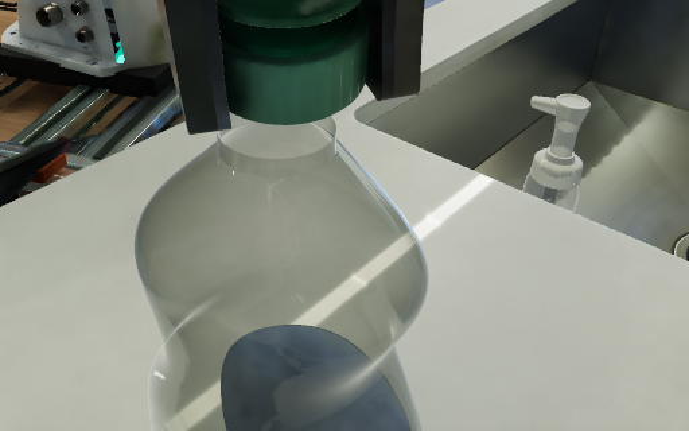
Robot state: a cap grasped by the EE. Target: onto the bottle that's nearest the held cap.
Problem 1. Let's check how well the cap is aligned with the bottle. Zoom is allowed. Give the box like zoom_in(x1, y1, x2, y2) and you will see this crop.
zoom_in(40, 0, 370, 330)
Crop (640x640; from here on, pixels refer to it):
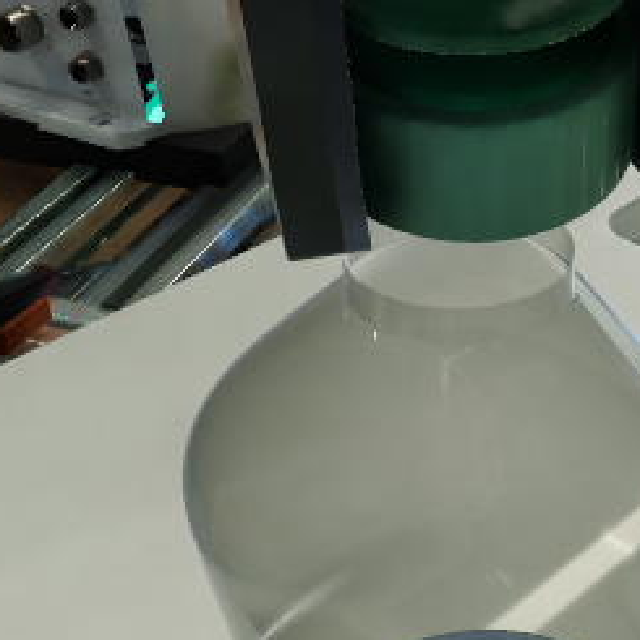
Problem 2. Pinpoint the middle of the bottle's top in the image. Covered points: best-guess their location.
[459, 283]
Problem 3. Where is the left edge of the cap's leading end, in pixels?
[314, 138]
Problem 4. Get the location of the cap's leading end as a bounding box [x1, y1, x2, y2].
[313, 42, 632, 244]
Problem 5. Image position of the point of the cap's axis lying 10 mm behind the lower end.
[472, 45]
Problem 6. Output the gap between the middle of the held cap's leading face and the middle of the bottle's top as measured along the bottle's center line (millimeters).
17 mm
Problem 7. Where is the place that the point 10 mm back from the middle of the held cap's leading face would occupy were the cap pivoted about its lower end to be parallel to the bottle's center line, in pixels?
[473, 32]
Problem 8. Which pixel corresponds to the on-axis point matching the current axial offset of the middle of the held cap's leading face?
[456, 124]
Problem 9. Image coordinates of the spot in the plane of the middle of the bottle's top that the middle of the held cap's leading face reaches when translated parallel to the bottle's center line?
[476, 296]
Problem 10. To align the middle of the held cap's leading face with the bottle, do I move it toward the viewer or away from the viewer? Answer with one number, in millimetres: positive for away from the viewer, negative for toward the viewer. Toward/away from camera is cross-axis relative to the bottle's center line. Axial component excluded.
3
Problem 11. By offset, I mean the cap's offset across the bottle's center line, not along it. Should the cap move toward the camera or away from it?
away
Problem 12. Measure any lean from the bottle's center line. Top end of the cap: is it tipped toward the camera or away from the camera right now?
toward
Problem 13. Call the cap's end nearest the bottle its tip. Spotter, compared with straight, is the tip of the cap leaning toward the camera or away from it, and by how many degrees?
Away from the camera, 13.3°
